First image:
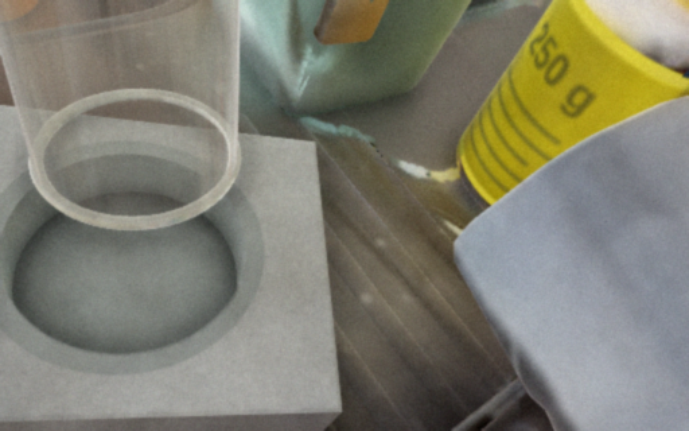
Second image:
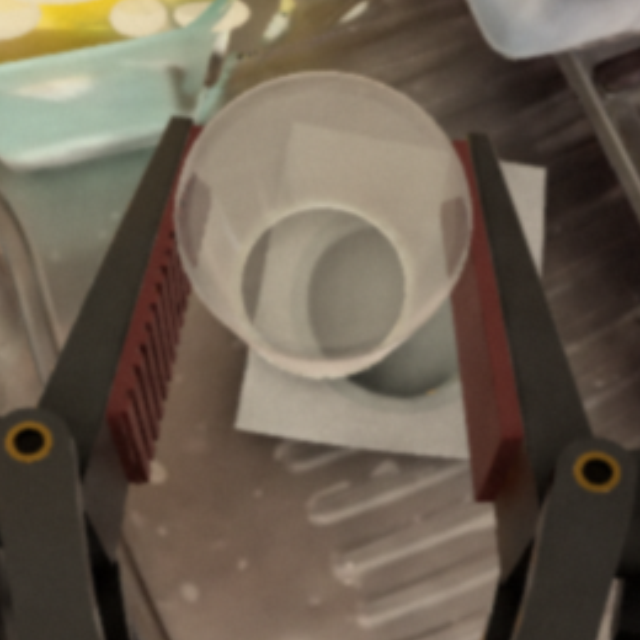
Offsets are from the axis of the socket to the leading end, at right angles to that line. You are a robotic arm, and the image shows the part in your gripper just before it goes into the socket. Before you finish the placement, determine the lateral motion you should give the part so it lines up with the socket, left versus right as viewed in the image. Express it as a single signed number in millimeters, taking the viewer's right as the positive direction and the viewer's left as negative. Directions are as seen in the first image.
-2.8 mm
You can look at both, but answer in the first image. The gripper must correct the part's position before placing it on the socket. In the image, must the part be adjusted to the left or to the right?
To the left
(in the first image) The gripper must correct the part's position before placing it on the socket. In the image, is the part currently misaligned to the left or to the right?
To the right
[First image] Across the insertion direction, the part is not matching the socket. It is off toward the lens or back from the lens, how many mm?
Back from the lens, 28.2 mm.
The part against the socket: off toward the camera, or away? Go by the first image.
away
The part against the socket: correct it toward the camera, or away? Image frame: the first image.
toward the camera
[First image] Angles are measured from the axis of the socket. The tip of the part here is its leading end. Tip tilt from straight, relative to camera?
8° toward the camera.
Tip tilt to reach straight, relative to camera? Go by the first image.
8° away from the camera.
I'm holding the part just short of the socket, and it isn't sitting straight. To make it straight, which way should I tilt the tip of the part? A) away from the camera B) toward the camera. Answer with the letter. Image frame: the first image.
A
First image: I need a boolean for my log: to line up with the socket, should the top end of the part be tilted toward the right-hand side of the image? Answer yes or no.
yes
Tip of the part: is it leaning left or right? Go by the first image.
Right.
